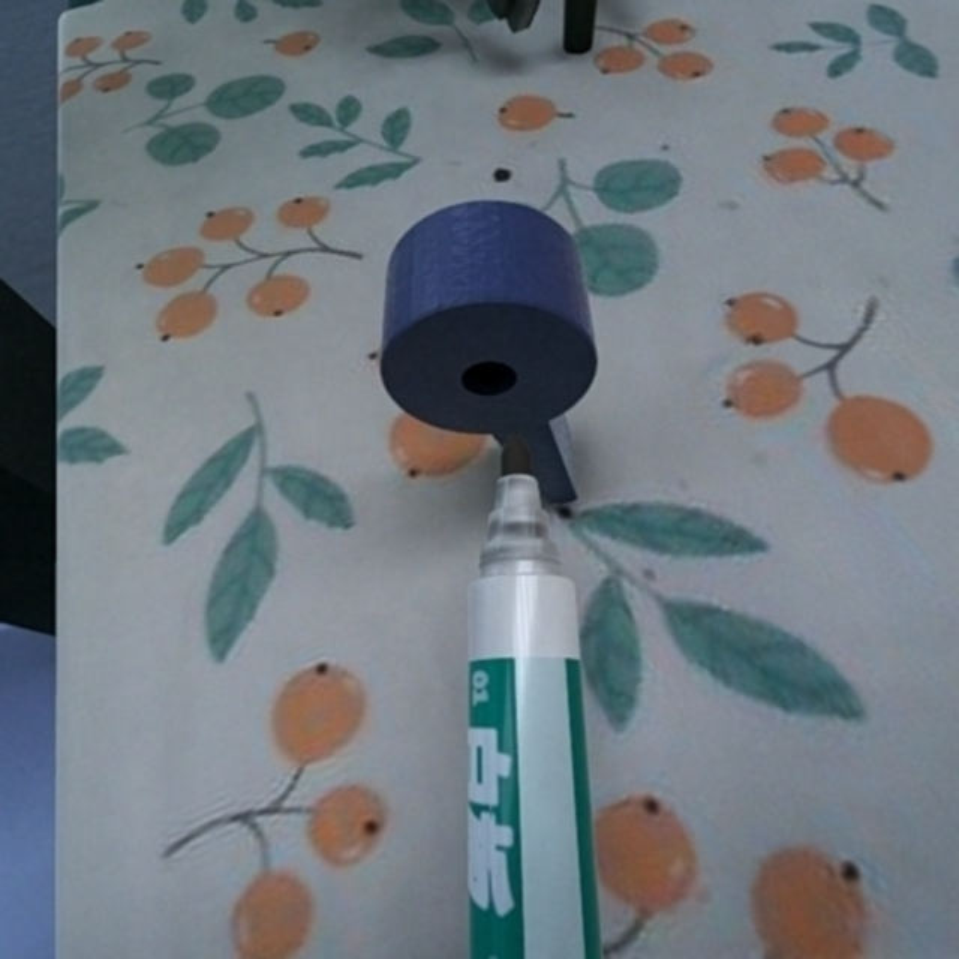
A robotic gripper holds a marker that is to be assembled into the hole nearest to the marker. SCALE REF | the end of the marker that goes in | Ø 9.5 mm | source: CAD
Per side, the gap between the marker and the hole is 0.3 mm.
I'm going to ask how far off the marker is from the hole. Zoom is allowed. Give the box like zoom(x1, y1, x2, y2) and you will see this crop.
zoom(320, 340, 670, 690)
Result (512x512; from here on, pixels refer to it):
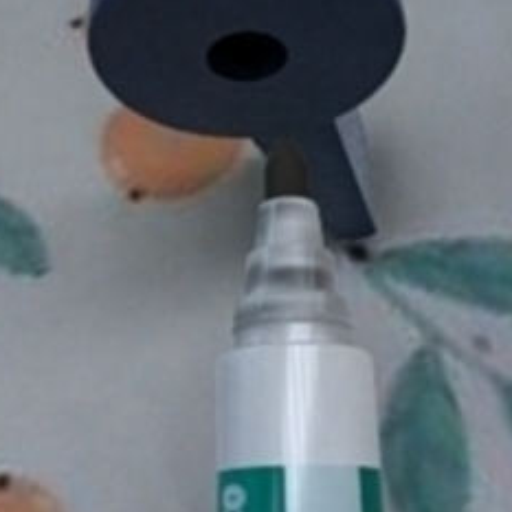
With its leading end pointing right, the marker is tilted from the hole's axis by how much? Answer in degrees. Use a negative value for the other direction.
+1.2
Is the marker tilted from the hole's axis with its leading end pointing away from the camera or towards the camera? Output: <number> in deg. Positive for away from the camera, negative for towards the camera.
-3.8
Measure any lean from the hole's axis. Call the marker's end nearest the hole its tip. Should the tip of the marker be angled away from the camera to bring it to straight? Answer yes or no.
yes
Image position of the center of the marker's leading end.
(285, 140)
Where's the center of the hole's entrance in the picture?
(246, 57)
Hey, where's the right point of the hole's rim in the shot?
(288, 55)
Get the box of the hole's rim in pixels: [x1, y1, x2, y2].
[205, 31, 287, 81]
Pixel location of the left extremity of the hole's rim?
(205, 60)
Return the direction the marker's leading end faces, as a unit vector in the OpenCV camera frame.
[-0.01, -0.92, 0.39]
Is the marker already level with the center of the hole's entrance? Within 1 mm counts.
no
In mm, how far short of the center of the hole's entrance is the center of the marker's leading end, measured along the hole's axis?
12 mm
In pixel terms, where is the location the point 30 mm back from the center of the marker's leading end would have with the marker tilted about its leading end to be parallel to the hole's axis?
(301, 396)
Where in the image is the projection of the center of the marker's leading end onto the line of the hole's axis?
(250, 141)
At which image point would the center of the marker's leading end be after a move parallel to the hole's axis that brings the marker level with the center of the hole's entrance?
(279, 56)
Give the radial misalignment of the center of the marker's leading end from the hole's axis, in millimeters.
4 mm
